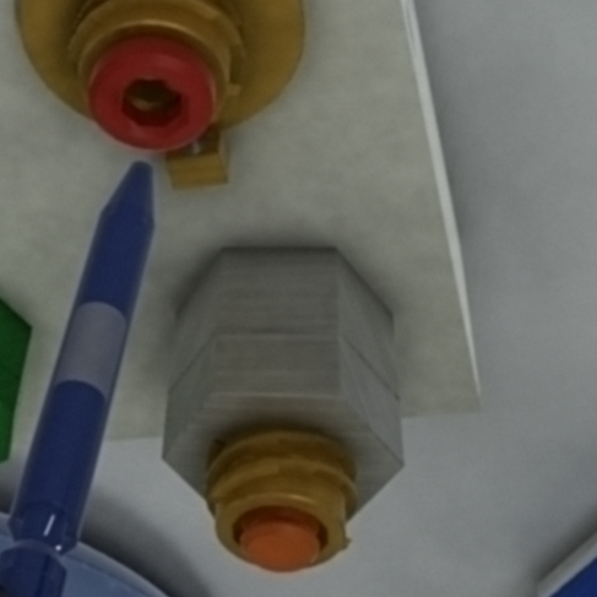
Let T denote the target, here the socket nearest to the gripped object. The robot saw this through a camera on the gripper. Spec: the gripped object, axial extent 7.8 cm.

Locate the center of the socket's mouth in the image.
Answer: (149, 108)
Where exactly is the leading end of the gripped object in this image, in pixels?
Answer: (141, 169)
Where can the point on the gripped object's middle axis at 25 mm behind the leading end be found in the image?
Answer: (105, 302)
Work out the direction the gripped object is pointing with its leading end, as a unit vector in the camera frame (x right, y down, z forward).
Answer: [0.22, -0.60, 0.77]
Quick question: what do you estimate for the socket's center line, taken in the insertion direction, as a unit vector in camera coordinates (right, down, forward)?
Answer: [0.14, -0.60, 0.79]
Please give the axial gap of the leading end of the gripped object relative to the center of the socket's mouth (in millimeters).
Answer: 8.3
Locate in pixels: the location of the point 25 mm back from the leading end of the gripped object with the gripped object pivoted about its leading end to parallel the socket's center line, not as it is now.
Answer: (122, 303)
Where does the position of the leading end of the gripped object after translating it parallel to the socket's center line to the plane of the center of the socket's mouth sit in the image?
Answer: (147, 130)
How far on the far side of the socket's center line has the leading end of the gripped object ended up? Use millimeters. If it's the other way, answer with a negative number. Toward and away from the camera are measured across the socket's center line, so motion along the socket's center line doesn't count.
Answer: 4.2
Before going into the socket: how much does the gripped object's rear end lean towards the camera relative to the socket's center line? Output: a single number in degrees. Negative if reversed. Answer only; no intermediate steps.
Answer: -1
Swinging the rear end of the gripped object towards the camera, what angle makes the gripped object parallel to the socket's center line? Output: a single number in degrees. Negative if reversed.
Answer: 1
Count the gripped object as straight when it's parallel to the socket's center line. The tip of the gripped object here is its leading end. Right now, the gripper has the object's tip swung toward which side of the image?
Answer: Right
